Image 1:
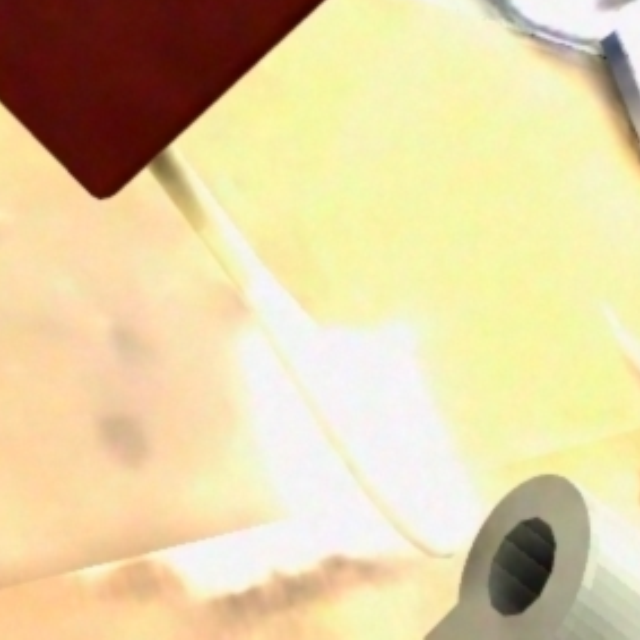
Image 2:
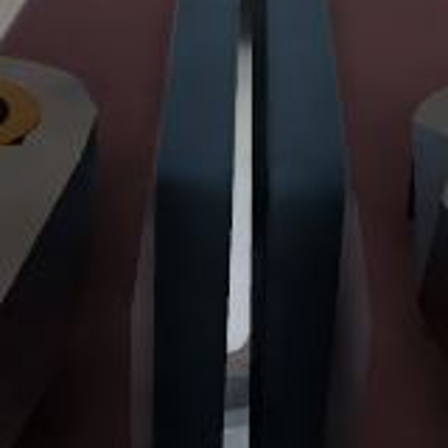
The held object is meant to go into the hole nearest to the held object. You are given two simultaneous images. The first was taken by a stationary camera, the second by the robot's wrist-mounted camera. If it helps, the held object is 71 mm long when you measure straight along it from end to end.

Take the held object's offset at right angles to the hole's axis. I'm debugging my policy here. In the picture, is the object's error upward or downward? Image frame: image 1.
Downward
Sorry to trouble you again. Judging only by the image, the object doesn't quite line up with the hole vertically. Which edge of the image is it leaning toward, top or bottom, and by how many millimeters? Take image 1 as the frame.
Bottom, 1.9 mm
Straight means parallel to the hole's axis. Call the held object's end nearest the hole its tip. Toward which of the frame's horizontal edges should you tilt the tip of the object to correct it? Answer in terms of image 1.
Toward the top edge
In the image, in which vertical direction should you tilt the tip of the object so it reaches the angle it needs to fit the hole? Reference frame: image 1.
Up
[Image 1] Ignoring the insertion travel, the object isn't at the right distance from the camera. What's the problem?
It's too far from the camera.
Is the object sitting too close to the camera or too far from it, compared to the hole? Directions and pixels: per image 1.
Too far
